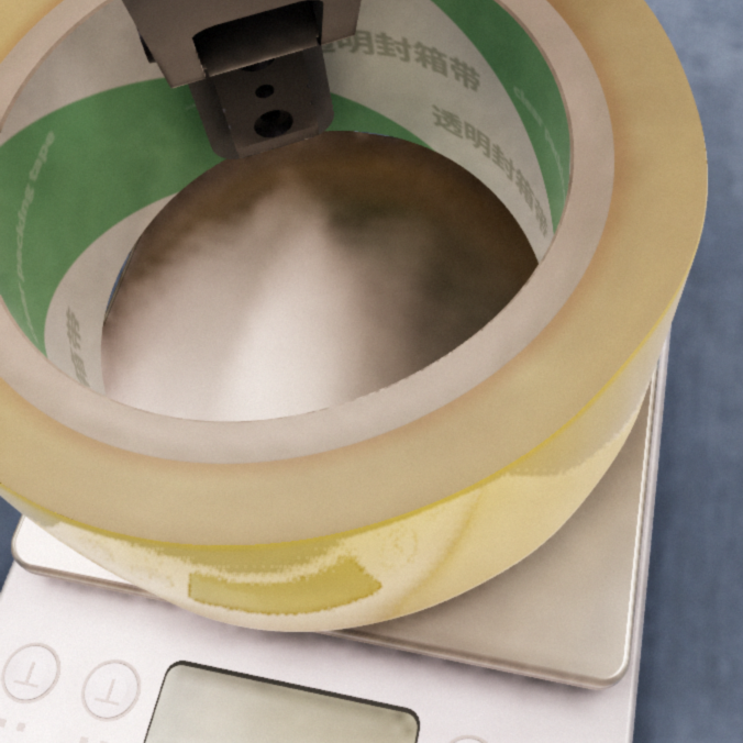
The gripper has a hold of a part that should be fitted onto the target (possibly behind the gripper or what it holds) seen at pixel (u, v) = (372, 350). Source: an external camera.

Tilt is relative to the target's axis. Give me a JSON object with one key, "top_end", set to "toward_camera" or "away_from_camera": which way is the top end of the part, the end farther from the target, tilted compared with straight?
{"top_end": "toward_camera"}
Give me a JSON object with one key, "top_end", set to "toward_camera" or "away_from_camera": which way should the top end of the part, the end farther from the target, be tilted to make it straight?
{"top_end": "away_from_camera"}
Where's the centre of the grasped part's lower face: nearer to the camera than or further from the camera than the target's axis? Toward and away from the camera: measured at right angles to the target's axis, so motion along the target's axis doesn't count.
further
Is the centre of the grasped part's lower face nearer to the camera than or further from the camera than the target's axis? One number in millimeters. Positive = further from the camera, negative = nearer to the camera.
+4
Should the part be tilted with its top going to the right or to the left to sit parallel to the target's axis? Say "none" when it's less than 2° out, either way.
right
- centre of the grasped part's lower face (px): (330, 312)
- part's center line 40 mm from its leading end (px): (291, 175)
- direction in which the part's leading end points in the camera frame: [0.05, 0.47, 0.88]
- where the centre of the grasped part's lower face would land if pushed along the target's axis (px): (335, 336)
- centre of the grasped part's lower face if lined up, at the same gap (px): (369, 326)
